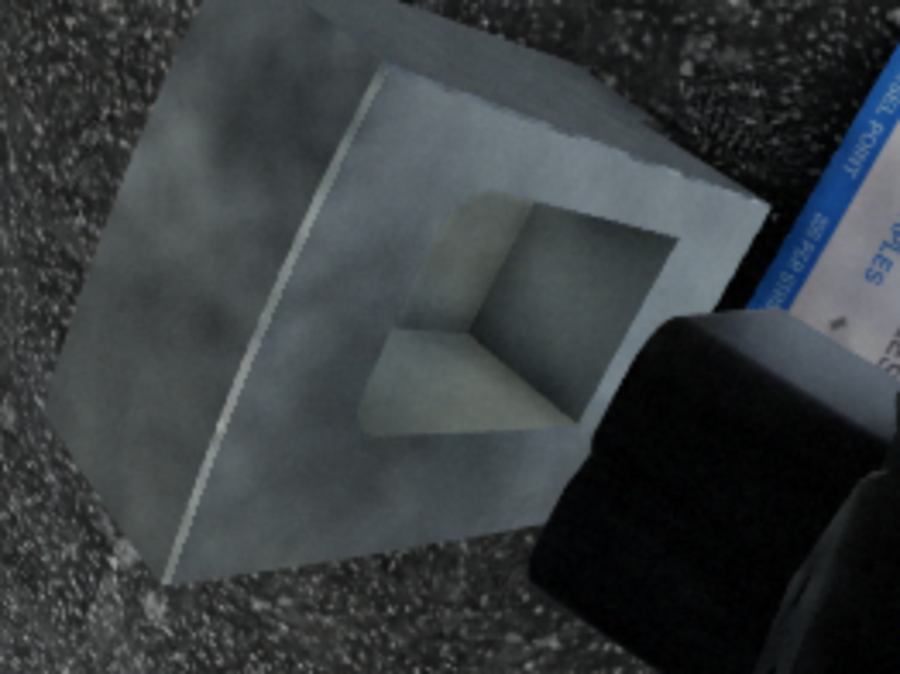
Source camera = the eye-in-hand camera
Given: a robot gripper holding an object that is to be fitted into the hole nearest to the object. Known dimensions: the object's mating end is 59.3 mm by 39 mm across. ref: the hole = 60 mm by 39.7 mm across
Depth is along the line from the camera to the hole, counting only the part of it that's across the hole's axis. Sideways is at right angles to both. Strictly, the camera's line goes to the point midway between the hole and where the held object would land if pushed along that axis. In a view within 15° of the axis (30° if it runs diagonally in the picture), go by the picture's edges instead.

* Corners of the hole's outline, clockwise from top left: [464, 182], [680, 237], [577, 426], [341, 438]
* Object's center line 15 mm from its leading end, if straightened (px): [741, 489]
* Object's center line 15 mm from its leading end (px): [748, 485]
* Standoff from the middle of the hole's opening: 29.4 mm
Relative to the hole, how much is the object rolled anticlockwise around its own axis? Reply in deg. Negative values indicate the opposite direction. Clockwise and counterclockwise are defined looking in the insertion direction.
-2
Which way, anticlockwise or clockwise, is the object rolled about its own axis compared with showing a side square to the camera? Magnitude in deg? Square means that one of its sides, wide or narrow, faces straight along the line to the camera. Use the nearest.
Anticlockwise, 17°
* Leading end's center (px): [657, 426]
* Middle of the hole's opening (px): [528, 326]
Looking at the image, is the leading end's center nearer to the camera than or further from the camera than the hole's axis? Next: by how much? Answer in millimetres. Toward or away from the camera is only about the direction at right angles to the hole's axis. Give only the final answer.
Nearer, 5.7 mm
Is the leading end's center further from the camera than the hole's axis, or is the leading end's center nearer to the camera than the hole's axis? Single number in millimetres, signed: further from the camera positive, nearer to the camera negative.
-5.7
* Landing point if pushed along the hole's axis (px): [513, 313]
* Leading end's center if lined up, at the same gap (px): [669, 436]
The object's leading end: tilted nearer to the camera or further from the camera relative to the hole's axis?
Nearer
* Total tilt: 11°
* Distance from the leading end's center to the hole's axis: 5.7 mm
